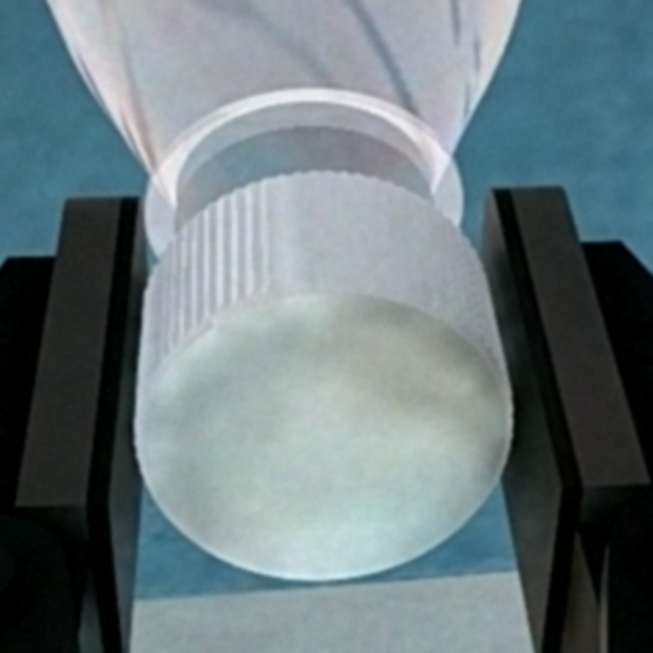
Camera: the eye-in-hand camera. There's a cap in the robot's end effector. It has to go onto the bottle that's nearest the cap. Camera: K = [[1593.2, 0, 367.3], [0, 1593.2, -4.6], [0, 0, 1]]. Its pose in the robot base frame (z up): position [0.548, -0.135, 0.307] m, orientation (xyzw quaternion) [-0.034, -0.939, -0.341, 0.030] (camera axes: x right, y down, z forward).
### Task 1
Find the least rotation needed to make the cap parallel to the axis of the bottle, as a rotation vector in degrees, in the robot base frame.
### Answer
[-14, 0, 0]
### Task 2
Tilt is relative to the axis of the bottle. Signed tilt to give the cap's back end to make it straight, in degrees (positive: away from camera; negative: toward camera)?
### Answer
+14°
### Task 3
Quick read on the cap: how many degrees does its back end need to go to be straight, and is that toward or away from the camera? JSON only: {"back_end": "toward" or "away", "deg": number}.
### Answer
{"back_end": "away", "deg": 14}
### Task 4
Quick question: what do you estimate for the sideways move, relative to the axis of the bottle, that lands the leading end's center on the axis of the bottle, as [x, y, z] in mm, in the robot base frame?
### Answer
[0.5, 0.1, 0.0]
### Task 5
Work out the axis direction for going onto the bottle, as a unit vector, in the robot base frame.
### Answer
[0.00, 0.00, -1.00]
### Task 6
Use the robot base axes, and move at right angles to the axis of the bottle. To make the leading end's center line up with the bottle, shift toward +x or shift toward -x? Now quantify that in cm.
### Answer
0.05 cm +x
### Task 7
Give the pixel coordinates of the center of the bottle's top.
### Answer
(305, 218)
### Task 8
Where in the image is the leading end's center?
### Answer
(317, 317)
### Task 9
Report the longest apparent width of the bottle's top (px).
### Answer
320
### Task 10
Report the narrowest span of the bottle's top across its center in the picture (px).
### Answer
216
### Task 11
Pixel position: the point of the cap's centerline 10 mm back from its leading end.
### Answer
(322, 386)
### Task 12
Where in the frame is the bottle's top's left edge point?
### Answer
(144, 230)
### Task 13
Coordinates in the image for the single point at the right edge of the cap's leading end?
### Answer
(490, 303)
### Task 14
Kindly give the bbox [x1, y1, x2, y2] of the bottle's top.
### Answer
[145, 103, 463, 320]
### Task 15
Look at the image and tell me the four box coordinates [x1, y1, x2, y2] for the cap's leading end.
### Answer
[142, 168, 490, 452]
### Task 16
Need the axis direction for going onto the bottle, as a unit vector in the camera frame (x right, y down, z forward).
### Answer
[-0.08, -0.64, 0.77]
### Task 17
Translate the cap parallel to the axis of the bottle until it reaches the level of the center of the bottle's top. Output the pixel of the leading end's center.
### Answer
(310, 217)
